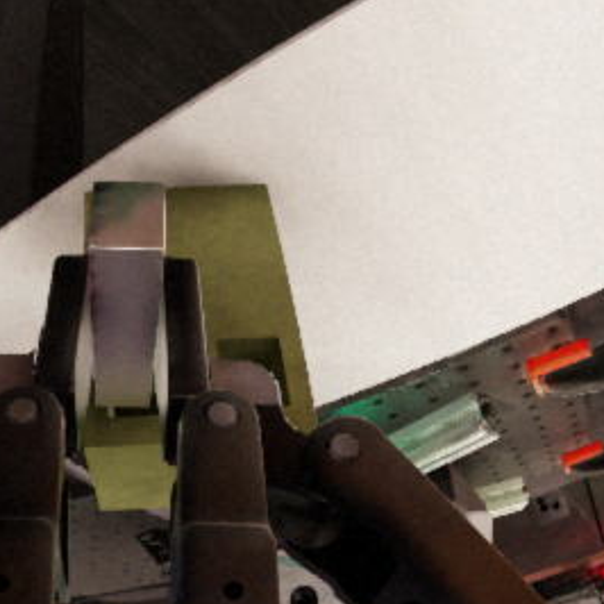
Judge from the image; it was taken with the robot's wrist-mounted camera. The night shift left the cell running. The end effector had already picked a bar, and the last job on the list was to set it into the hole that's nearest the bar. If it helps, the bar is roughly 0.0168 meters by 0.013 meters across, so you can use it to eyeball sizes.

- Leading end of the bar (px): (123, 377)
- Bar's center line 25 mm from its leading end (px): (124, 320)
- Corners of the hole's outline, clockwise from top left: (106, 345), (171, 342), (176, 413), (108, 417)
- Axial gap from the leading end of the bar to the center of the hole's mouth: 4 mm
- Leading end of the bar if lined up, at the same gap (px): (140, 372)
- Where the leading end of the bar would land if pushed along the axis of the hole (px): (124, 384)

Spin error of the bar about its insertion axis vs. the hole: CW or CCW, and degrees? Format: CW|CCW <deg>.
CW 4

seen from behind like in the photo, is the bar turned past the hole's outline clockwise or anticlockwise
clockwise

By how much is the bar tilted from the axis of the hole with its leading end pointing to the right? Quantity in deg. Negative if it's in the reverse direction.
-3

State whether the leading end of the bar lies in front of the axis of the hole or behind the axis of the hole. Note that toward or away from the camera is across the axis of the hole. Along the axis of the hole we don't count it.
In front

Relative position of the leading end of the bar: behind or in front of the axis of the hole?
In front

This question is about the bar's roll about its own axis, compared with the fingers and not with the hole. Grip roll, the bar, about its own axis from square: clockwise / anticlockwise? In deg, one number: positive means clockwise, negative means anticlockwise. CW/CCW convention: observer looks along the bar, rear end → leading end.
1
